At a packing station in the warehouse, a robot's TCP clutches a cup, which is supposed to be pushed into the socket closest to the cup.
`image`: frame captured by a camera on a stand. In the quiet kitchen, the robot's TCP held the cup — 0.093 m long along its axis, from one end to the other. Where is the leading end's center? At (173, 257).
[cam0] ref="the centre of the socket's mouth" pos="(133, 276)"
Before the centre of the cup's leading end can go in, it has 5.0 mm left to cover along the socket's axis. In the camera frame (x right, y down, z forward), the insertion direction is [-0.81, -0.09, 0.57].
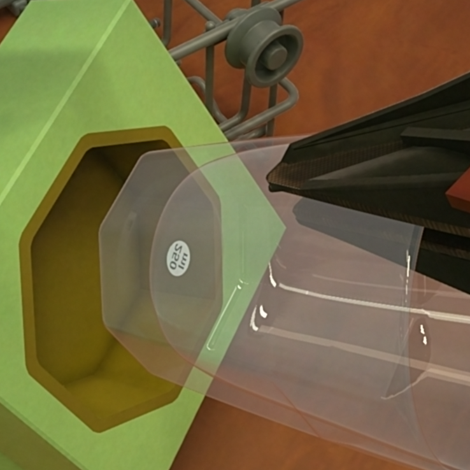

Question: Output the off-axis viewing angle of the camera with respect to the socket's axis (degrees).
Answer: 48.7°
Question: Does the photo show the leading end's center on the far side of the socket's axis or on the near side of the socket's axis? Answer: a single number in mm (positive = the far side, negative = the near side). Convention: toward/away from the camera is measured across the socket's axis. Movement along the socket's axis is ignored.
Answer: +9.6
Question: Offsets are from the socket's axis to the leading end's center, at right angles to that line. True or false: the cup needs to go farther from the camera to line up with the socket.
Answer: False
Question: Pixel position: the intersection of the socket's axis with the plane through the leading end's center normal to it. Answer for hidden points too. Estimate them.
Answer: (147, 278)
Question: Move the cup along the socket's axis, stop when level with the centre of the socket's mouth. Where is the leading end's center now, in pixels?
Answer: (159, 256)
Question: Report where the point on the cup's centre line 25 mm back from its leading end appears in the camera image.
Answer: (246, 266)
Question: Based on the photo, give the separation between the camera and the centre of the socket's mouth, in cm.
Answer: 29.1 cm
